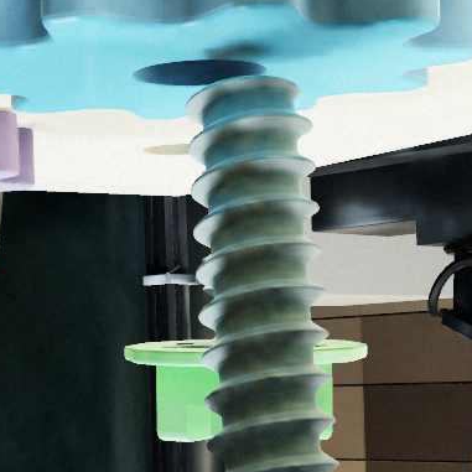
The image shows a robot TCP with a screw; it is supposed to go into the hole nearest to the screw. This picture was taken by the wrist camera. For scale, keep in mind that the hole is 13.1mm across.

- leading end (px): [241, 92]
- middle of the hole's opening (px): [199, 74]
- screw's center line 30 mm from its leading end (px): [263, 405]
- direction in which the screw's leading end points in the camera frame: [-0.06, -0.99, 0.16]
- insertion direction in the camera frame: [-0.03, -1.00, -0.04]
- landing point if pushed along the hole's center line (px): [240, 56]
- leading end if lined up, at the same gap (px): [200, 107]
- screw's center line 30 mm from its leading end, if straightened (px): [252, 410]
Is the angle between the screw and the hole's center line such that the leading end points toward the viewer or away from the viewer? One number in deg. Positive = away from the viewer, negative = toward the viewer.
11.4
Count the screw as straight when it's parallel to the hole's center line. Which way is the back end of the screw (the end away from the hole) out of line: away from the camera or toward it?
Toward it
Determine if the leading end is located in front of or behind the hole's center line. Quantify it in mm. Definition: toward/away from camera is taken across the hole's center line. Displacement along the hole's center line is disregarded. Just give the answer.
in front, 7.4 mm
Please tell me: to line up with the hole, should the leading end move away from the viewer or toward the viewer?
away
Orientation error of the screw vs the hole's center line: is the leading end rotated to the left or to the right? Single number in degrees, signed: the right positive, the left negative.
-1.8
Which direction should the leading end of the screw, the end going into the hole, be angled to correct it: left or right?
right
